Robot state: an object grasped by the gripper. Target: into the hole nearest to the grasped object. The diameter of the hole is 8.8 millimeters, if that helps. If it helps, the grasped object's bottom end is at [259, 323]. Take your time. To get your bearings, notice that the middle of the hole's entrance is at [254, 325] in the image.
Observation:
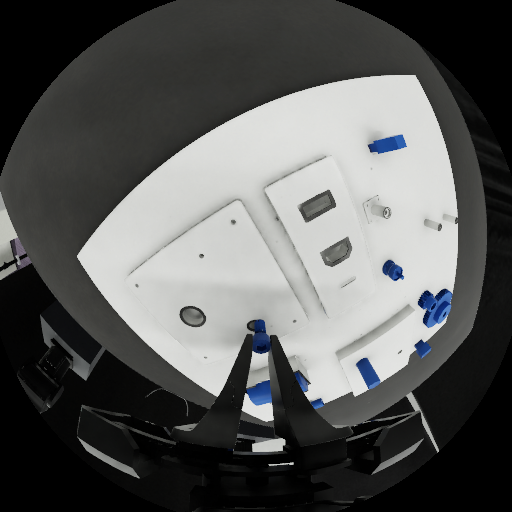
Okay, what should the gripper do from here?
Tilt the object's back end 8° away from the camera, pivoting on its leading end. Shift the object 4.1 mm left and 3.2 mm away from the camera. Then push it straight in.
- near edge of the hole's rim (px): [254, 321]
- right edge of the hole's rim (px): [260, 325]
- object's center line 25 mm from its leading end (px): [261, 343]
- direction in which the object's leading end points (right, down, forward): [-0.03, -0.23, 0.97]
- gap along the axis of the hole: 0.8 mm
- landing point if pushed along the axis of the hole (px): [259, 322]
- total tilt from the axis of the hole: 8°
